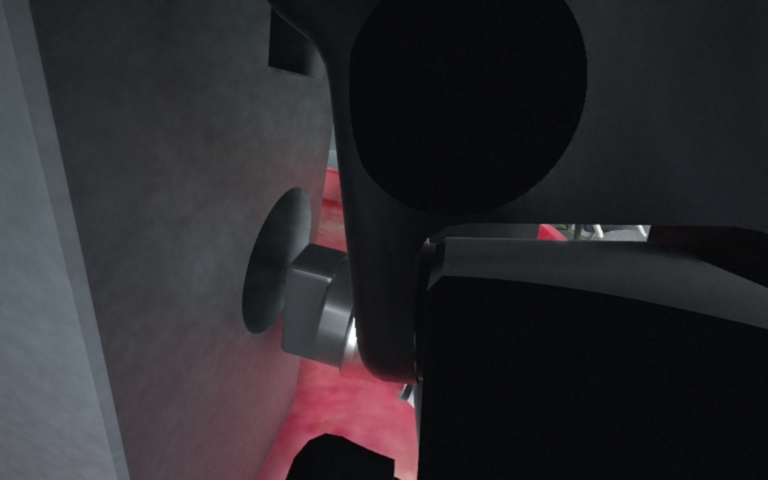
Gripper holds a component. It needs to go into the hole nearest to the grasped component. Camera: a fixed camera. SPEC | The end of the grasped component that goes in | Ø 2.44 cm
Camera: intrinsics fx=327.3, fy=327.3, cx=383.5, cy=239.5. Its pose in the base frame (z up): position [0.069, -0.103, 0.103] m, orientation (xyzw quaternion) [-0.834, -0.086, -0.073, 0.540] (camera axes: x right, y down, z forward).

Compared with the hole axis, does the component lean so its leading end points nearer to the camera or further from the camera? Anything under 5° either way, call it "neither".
neither

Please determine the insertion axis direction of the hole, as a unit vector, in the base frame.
[-1.00, 0.09, 0.00]

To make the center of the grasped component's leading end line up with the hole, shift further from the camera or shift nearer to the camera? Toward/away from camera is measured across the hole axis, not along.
Nearer

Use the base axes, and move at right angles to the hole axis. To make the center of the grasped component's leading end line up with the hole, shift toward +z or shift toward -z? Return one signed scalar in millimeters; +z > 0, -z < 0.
8.8

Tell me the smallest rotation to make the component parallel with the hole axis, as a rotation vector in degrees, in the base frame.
[0, 1, 0]
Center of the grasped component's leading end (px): (293, 295)
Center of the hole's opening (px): (283, 259)
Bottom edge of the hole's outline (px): (258, 333)
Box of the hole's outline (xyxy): [242, 186, 311, 333]
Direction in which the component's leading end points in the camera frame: [-0.97, -0.25, 0.07]
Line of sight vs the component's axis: 74°
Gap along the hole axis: 2.3 mm
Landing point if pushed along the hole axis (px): (282, 292)
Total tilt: 1°
